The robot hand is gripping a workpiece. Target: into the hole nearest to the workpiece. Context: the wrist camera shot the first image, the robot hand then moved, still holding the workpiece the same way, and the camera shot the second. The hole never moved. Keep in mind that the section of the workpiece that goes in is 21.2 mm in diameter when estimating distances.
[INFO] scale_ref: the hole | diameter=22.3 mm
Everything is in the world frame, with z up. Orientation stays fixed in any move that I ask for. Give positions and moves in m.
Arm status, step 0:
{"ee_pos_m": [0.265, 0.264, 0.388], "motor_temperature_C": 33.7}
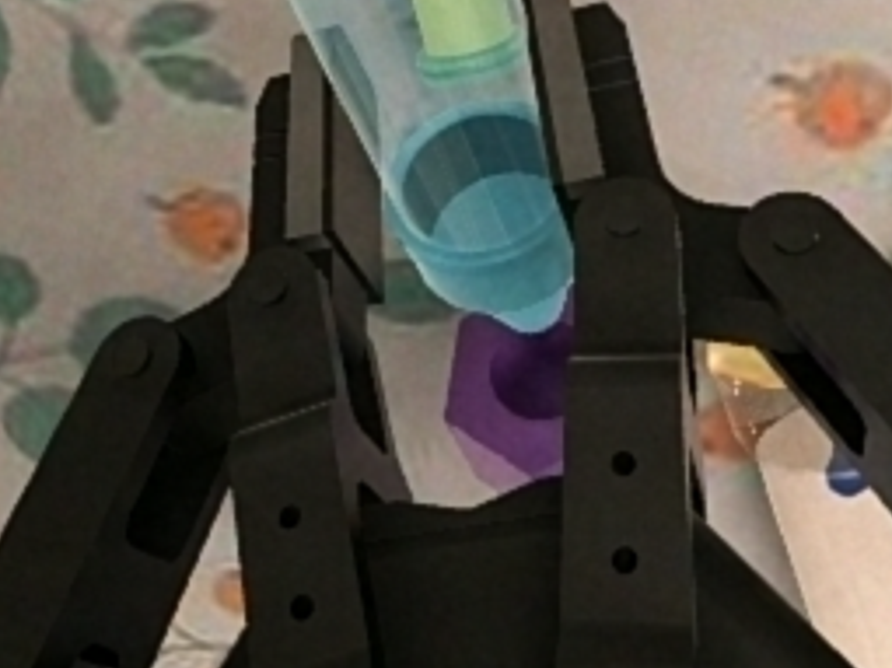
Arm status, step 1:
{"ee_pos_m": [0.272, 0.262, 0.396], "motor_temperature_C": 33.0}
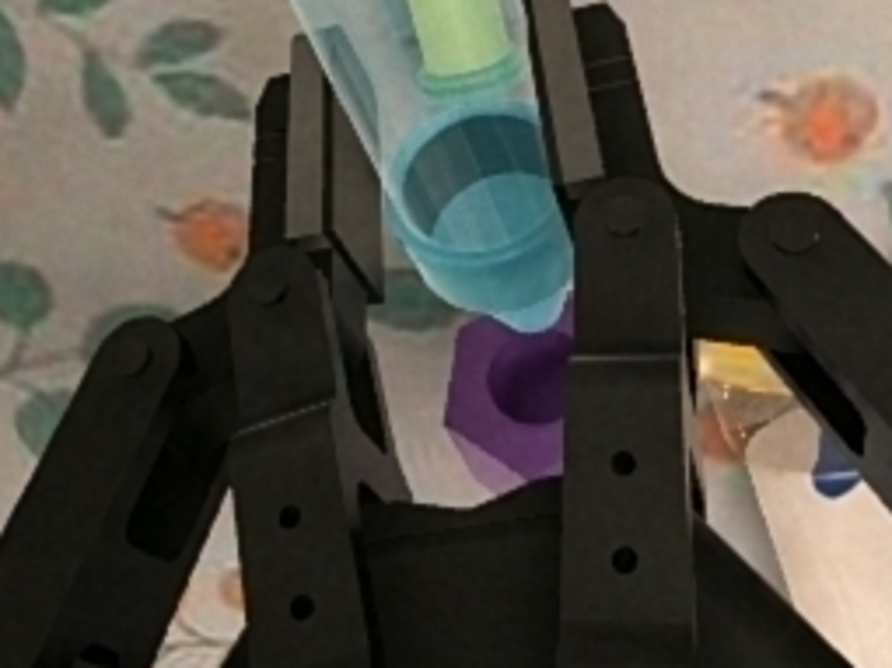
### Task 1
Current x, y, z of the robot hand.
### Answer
[0.272, 0.262, 0.396]

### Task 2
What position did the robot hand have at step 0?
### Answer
[0.265, 0.264, 0.388]
